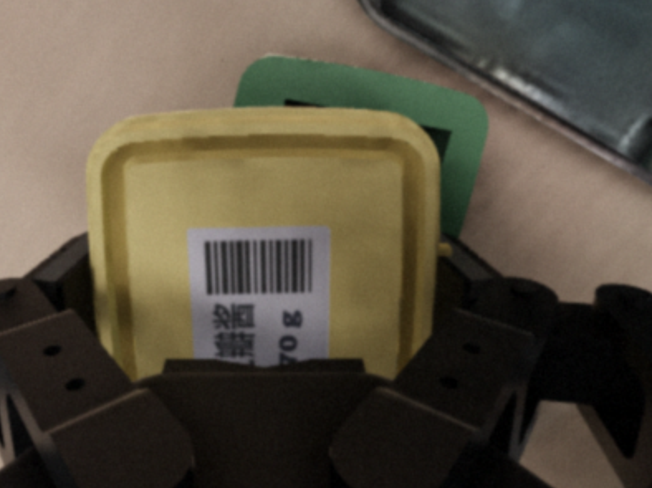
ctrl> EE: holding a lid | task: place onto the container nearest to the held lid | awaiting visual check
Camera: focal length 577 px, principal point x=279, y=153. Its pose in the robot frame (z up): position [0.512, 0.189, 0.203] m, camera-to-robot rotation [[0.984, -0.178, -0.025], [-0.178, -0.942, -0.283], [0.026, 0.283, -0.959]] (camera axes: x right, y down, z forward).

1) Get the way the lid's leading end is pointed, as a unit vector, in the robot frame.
[0.00, -0.02, -1.00]

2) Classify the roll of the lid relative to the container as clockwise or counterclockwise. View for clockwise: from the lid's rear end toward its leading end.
counterclockwise

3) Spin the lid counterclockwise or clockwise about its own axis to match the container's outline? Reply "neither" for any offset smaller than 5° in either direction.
clockwise

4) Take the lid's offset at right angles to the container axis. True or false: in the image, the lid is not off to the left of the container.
False

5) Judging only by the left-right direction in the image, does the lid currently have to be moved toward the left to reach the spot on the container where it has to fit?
No

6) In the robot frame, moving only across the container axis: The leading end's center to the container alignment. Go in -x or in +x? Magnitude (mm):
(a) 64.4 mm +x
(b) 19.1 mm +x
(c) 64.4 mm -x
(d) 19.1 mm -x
b

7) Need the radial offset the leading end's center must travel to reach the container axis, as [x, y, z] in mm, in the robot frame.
[19.1, 2.5, 0.0]

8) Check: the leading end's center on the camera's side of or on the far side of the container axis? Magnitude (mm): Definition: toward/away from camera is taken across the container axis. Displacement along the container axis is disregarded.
2.8 mm to the far side

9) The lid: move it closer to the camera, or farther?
Closer

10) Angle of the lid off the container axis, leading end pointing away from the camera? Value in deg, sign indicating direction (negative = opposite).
1.0
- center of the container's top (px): x=338, y=220
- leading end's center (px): x=273, y=303
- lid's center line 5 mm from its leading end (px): x=273, y=315
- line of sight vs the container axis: 24.1°
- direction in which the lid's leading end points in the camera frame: [-0.03, -0.27, 0.96]
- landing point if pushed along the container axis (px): x=271, y=240
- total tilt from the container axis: 1.0°
